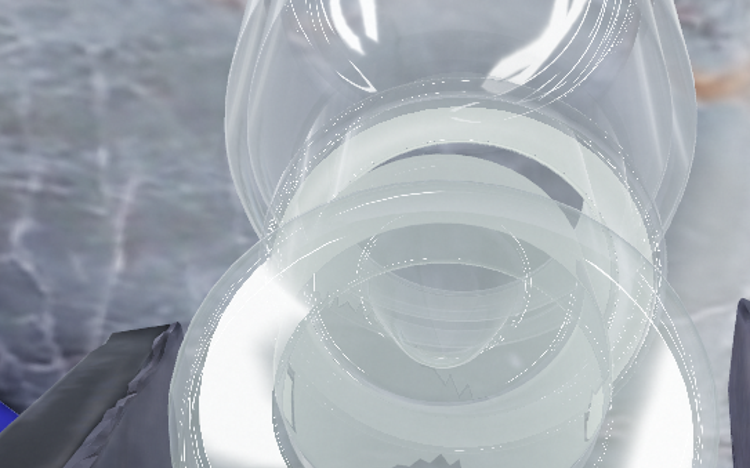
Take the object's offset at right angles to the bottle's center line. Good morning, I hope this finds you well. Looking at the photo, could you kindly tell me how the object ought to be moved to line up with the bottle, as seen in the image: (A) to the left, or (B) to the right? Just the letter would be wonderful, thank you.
B
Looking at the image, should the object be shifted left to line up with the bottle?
No
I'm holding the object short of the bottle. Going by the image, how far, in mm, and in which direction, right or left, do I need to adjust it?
1.6 mm, right
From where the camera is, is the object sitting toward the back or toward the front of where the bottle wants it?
front
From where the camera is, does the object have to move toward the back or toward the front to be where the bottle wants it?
back
